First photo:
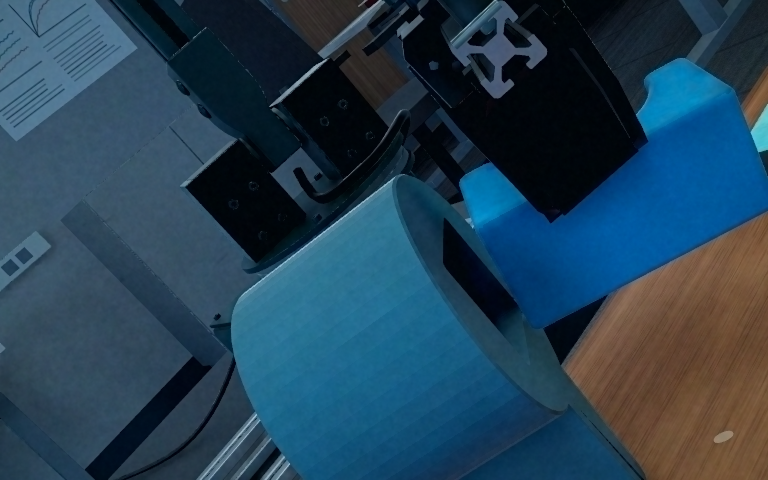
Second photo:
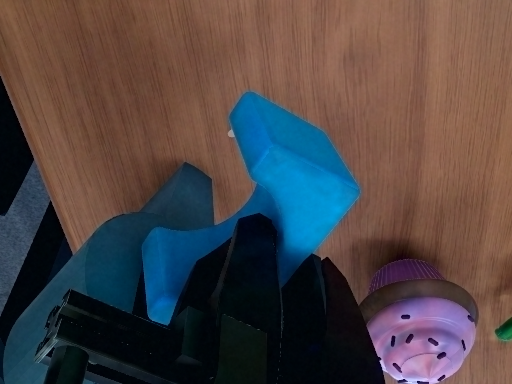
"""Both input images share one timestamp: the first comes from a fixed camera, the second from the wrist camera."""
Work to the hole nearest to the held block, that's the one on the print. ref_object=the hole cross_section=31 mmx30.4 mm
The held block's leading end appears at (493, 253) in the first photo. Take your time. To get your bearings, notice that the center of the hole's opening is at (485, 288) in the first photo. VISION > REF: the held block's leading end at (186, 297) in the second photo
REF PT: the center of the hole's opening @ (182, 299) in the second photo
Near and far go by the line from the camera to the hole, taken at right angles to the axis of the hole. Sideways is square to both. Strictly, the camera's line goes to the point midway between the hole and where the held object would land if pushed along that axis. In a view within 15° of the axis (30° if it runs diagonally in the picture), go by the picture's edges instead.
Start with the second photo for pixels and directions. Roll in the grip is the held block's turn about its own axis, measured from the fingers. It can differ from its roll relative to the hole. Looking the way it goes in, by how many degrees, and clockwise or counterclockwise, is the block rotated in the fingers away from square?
It's rotated 7° counterclockwise away from square.

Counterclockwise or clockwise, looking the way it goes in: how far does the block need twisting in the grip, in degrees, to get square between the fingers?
clockwise, 7 degrees

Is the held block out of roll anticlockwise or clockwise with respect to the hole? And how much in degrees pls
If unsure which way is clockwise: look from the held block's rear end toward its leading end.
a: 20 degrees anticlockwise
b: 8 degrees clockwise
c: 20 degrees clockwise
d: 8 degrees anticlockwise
d

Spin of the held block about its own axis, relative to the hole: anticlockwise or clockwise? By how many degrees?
Anticlockwise, 8 degrees

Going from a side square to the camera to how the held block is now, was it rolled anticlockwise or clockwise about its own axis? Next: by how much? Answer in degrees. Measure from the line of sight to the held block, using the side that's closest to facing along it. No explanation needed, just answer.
Anticlockwise, 31 degrees

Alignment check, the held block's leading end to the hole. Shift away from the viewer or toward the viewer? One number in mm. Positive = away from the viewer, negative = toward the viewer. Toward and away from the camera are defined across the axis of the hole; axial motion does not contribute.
5.3

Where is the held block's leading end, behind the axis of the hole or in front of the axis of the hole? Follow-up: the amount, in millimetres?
In front, 5.3 mm

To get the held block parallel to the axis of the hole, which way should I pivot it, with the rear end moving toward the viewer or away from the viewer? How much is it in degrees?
Toward, 7 degrees

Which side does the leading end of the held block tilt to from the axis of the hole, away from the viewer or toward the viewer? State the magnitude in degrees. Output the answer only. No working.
Toward, 7 degrees

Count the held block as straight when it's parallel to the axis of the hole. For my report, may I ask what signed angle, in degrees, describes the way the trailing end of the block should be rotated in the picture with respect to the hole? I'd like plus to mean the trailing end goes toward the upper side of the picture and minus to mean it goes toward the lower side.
-9°

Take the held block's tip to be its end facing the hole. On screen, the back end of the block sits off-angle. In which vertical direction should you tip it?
Down
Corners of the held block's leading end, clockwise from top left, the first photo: (455, 178), (509, 273), (534, 335), (473, 229)
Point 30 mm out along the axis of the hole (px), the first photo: (594, 212)
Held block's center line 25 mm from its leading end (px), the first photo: (592, 202)
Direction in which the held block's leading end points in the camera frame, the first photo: [-0.87, 0.46, 0.17]
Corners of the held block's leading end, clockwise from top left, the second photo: (138, 247), (219, 278), (236, 350), (145, 321)
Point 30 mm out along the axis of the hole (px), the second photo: (245, 243)
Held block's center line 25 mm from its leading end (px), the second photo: (234, 235)
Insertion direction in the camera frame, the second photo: [-0.64, 0.60, 0.48]
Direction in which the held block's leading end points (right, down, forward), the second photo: [-0.57, 0.74, 0.36]
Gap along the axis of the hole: 6.1 mm
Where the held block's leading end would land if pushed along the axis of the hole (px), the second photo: (174, 308)
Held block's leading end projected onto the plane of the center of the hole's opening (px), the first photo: (472, 268)

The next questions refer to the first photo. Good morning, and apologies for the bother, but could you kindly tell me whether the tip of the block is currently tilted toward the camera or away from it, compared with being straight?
Toward
